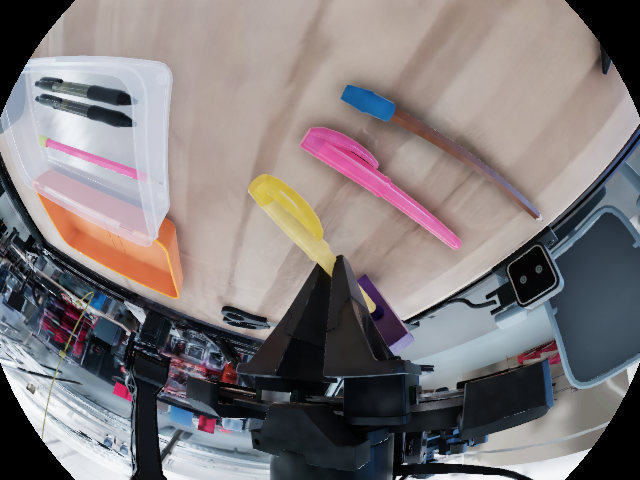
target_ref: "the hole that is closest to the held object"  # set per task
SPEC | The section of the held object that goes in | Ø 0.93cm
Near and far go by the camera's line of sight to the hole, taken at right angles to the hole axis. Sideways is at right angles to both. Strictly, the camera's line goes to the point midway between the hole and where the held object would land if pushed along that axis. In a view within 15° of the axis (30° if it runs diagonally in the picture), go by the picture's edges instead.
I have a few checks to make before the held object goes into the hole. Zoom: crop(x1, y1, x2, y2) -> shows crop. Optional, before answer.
crop(310, 250, 410, 350)
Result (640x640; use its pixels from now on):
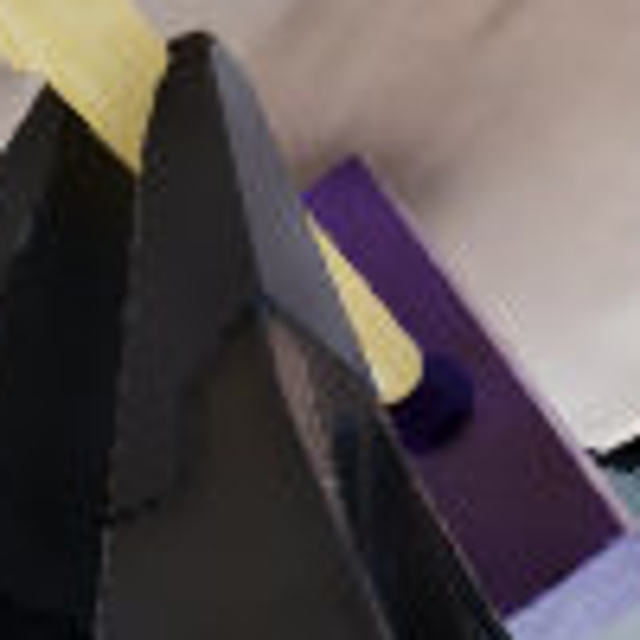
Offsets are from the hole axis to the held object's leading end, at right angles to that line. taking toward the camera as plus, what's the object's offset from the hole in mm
-2.9 mm
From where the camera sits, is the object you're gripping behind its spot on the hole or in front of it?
Behind
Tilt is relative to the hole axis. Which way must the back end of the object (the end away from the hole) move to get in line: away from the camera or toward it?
Away from the camera
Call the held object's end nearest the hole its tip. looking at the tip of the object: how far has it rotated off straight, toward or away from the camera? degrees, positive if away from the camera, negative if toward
+4.6°
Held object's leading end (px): [390, 372]
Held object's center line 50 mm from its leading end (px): [224, 191]
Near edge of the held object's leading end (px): [414, 393]
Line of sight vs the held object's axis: 29.3 deg
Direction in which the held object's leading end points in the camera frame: [0.50, 0.58, 0.64]
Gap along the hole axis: 6.2 mm
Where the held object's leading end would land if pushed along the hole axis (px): [410, 390]
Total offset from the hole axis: 2.9 mm
